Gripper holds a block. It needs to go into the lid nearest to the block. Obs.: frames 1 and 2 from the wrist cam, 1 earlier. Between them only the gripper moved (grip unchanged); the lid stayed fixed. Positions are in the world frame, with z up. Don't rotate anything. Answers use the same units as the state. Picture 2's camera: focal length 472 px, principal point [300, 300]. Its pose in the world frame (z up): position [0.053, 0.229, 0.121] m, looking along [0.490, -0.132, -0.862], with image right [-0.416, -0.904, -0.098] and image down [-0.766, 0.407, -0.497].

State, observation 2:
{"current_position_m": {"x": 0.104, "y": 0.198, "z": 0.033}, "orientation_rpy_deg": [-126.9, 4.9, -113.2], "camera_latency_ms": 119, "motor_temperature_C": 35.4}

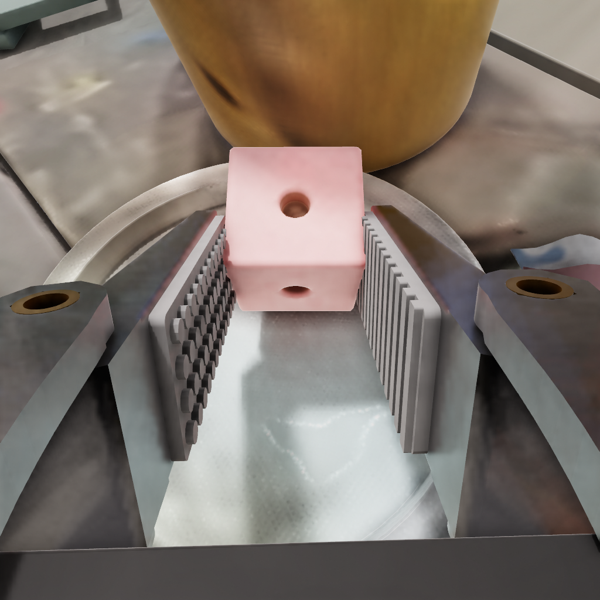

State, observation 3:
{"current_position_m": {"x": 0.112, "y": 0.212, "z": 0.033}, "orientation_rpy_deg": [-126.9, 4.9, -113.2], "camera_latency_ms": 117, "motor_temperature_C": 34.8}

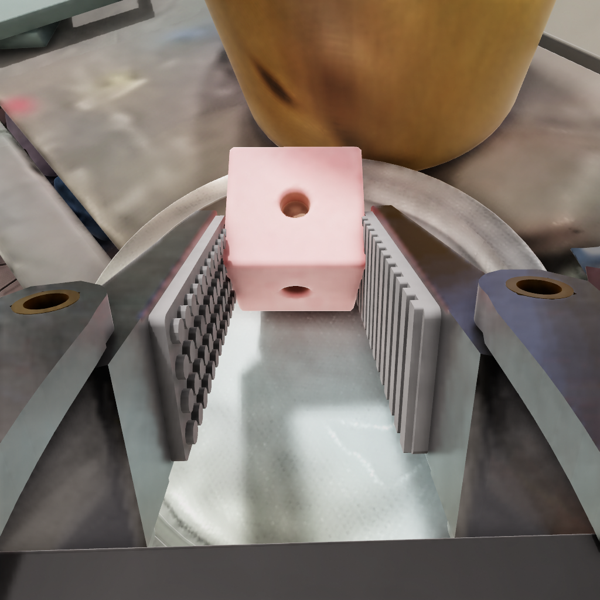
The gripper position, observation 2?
{"x": 0.104, "y": 0.198, "z": 0.033}

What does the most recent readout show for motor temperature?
34.8 C

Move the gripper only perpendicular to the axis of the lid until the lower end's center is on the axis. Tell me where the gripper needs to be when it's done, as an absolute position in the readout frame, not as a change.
{"x": 0.092, "y": 0.218, "z": 0.033}
